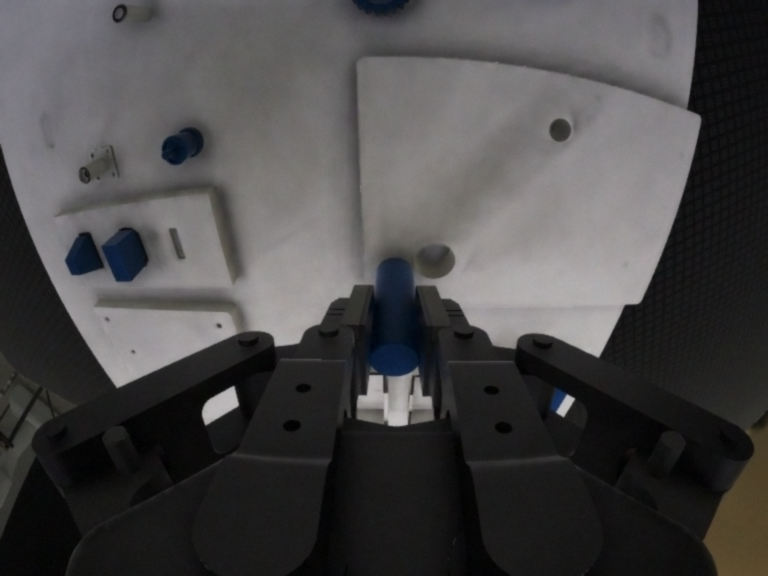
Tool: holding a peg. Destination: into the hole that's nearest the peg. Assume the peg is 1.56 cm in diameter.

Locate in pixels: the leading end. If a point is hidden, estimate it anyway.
(394, 273)
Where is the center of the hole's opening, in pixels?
(434, 261)
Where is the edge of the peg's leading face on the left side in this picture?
(376, 275)
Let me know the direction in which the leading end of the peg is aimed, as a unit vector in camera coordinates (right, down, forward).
[0.03, -0.58, 0.82]
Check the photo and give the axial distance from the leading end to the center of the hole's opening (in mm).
4.1 mm
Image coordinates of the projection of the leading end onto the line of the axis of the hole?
(435, 267)
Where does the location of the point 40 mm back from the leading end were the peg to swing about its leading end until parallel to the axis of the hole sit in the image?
(395, 342)
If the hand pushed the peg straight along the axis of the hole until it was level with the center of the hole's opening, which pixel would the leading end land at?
(394, 267)
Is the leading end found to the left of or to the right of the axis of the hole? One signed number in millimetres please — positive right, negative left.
-17.1
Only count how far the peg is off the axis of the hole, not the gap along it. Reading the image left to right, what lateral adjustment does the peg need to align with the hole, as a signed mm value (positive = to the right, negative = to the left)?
+17.1 mm
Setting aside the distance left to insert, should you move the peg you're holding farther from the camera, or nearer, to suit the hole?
Nearer
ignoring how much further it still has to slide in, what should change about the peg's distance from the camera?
make it closer
